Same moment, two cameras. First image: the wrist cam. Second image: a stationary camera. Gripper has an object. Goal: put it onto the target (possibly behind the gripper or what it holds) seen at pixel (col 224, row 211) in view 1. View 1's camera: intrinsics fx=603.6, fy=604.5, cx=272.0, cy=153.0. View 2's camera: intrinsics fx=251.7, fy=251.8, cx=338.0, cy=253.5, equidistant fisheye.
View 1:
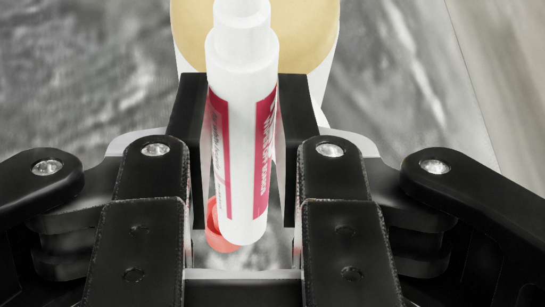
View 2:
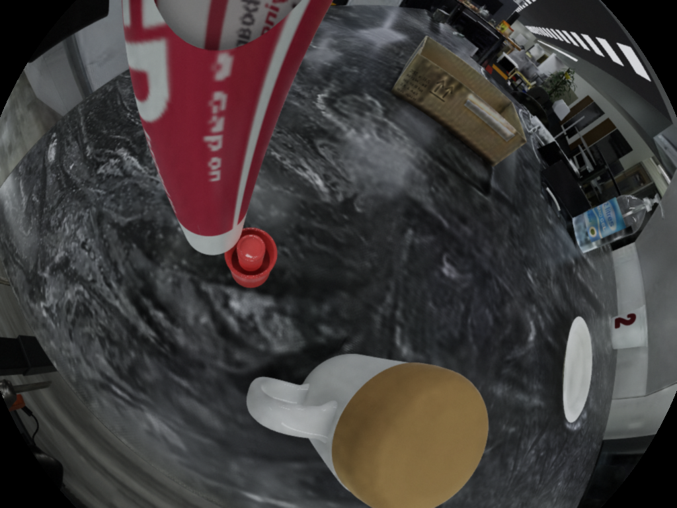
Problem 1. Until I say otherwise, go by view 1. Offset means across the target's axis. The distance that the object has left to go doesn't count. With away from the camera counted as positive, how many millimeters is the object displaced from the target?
-9.5 mm
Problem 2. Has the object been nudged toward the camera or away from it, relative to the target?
Toward it
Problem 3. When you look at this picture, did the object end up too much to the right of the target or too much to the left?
right
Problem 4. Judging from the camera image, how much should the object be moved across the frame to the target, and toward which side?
6.4 mm toward the left
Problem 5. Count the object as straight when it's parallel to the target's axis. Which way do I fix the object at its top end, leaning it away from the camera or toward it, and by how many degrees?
Toward the camera, 7.3°
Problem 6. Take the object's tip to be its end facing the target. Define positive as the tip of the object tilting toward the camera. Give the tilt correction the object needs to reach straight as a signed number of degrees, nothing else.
-7.3
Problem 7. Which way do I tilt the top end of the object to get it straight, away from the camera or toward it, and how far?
Toward the camera, 7.3 degrees
